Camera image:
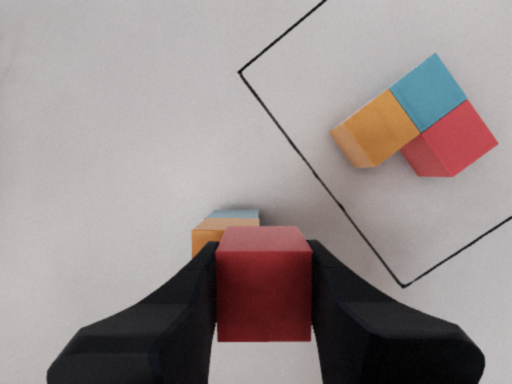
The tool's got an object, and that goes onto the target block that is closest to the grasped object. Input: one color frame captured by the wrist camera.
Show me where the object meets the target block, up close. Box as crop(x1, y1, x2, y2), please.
crop(130, 114, 400, 384)
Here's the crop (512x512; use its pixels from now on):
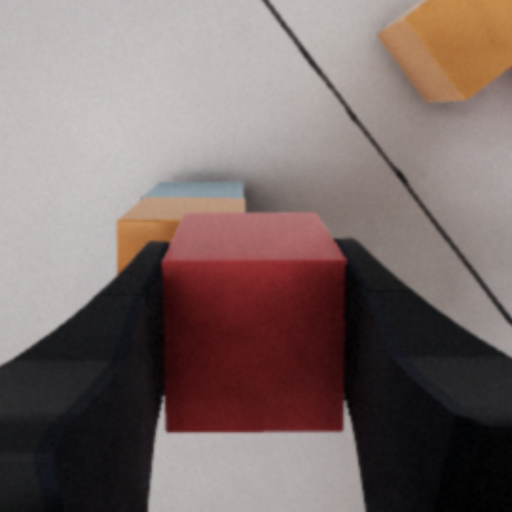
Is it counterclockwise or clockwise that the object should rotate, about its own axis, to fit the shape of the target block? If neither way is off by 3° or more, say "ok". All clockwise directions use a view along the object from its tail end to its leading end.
ok
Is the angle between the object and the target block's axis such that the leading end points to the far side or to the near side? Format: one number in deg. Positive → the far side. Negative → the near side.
-3
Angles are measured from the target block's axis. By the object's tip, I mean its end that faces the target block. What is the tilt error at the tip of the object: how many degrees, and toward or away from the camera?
3° toward the camera
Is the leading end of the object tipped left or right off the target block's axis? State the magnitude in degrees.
1° left
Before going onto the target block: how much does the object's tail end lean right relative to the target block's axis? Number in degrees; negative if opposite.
+1
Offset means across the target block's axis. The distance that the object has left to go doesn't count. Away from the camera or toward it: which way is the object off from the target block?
toward
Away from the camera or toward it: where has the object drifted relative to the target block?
Toward it
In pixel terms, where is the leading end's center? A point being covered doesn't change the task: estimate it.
(250, 276)
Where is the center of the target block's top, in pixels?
(180, 283)
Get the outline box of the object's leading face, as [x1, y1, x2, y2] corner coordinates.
[183, 211, 317, 339]
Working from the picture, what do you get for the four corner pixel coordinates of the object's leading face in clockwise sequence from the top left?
(183, 212), (317, 211), (315, 338), (185, 339)
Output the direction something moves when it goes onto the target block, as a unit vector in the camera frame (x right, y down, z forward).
[0.02, -0.08, 1.00]
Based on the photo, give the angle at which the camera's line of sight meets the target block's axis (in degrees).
22
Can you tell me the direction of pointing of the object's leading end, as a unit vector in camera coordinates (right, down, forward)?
[0.00, -0.12, 0.99]
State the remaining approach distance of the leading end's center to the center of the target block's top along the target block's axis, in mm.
4 mm
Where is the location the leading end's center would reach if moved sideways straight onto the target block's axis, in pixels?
(178, 287)
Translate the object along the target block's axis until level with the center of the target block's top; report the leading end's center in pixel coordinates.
(250, 272)
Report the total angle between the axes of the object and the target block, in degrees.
3
